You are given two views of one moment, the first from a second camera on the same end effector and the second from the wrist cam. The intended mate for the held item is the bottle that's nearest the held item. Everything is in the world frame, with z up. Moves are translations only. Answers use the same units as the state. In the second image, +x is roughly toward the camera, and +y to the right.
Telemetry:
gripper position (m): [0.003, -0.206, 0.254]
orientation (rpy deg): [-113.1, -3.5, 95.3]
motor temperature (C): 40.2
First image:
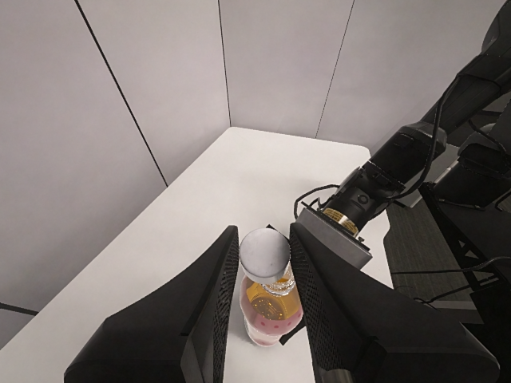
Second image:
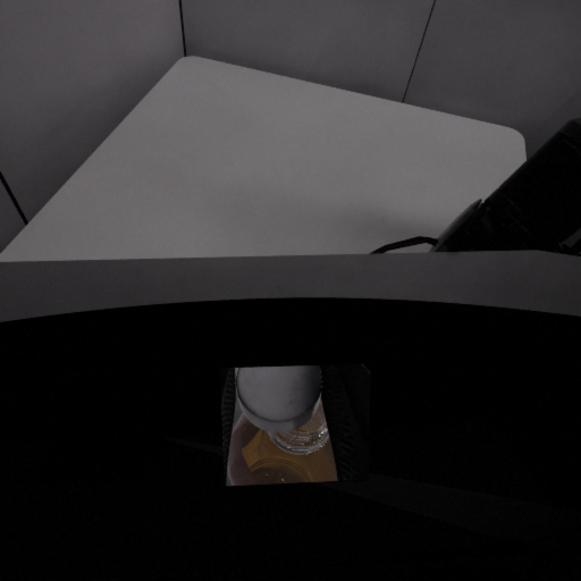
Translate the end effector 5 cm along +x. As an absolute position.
[0.053, -0.206, 0.254]
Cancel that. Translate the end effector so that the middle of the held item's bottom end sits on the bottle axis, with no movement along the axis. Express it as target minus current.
[-0.004, 0.011, 0.000]
